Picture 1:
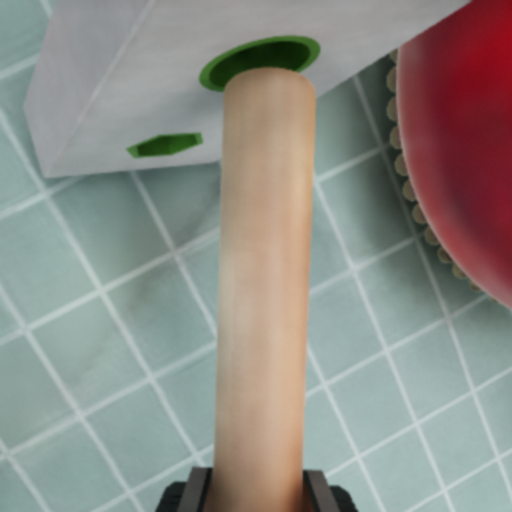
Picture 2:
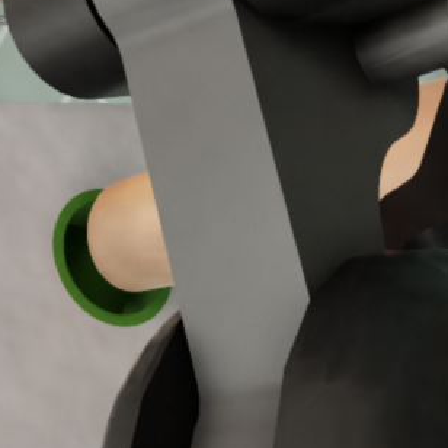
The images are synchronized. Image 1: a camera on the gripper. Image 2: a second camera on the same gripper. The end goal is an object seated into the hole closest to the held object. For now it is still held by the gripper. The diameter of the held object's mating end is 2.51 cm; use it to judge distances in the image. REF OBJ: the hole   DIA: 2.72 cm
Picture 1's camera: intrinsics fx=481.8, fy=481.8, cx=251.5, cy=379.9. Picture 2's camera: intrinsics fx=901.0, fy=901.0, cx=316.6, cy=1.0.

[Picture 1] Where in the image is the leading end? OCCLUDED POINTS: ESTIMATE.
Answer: (270, 83)
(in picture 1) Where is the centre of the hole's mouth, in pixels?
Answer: (259, 66)
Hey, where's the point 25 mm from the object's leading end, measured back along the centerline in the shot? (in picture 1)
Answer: (266, 182)
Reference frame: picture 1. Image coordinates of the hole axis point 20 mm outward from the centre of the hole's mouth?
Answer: (273, 147)
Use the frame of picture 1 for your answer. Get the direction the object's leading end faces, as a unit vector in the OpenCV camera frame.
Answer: [0.03, -0.98, -0.18]
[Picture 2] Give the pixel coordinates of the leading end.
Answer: (123, 236)
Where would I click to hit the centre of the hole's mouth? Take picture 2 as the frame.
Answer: (115, 255)
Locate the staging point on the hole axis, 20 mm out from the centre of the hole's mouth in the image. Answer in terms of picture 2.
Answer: (170, 219)
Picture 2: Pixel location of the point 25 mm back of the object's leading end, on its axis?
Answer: (205, 216)
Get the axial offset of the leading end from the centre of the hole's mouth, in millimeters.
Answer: 4.1
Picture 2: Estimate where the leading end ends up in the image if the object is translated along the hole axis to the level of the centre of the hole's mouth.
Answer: (113, 243)
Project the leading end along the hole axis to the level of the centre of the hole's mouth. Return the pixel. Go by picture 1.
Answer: (267, 67)
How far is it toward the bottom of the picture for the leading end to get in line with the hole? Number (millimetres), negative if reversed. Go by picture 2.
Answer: +2.4
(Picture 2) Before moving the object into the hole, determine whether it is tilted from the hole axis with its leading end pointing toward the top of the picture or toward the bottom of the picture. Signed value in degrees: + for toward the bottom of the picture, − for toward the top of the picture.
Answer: -13.8
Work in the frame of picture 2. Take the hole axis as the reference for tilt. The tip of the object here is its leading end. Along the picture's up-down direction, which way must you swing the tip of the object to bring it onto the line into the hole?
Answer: Downward
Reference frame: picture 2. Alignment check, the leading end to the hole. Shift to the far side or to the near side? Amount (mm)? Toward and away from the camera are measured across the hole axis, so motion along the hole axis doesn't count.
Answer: 1.1 mm to the near side
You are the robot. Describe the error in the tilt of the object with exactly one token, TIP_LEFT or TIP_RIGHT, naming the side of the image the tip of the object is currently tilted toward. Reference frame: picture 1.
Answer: TIP_RIGHT
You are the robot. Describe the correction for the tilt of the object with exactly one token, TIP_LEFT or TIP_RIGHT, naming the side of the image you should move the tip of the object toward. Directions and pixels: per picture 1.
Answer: TIP_LEFT
